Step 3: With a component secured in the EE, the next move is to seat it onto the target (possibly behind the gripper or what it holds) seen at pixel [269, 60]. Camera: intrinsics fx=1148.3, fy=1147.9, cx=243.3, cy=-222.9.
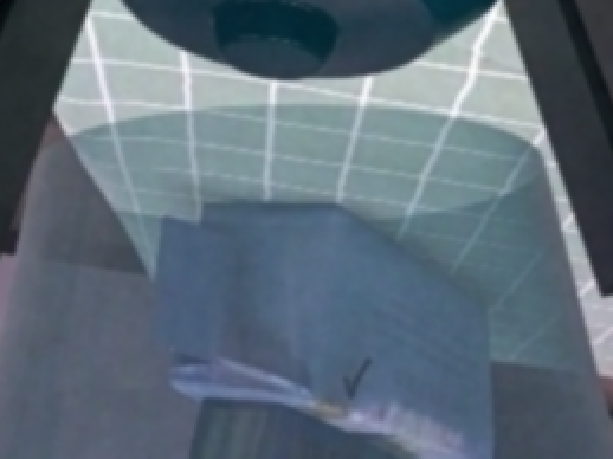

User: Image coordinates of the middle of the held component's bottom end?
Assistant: (287, 174)

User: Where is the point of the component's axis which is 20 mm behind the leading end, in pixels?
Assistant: (292, 415)

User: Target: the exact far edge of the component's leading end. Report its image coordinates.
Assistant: (275, 223)

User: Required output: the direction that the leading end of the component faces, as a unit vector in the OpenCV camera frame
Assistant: [0.00, -0.85, 0.52]

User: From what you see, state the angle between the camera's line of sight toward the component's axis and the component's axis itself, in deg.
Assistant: 78°

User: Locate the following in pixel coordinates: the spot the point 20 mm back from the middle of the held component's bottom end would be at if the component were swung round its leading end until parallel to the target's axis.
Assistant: (256, 410)

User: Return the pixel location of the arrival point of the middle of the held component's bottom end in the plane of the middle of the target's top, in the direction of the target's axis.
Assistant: (297, 102)

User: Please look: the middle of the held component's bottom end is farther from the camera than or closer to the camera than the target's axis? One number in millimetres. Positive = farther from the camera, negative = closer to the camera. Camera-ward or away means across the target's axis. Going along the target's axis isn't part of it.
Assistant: 9.3

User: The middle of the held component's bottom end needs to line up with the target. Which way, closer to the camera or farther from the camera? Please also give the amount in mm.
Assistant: Closer, 9.3 mm

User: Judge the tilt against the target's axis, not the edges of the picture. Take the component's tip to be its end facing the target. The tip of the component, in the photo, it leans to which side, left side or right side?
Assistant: left

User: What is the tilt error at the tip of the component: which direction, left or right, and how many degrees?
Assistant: Left, 9°

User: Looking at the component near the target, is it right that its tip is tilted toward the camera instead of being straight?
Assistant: Yes

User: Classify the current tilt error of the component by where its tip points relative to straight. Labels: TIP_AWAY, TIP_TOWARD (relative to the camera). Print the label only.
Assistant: TIP_TOWARD

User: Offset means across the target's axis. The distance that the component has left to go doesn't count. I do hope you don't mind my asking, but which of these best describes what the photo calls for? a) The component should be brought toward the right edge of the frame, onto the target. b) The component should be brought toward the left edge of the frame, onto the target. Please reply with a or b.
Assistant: b

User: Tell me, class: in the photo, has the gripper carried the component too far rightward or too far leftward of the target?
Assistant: It has carried it too far rightward.
